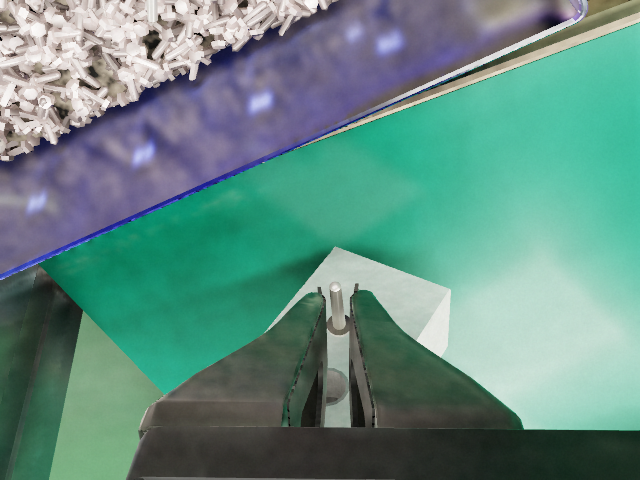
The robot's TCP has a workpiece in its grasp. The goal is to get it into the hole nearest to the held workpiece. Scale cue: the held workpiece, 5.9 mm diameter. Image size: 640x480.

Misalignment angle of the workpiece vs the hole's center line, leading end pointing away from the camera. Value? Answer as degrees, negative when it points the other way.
10
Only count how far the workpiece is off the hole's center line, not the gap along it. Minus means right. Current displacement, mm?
-4.9 mm
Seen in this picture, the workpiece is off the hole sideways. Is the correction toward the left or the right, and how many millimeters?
Toward the left, 4.9 mm
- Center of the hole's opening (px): [326, 386]
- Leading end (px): [339, 328]
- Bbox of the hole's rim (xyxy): [306, 370, 345, 403]
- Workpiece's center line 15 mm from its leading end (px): [336, 295]
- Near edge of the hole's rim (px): [327, 403]
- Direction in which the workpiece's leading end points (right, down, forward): [0.07, 0.59, 0.81]
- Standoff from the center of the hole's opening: 22.5 mm
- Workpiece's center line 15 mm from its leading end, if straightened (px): [335, 285]
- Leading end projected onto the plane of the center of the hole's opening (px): [345, 384]
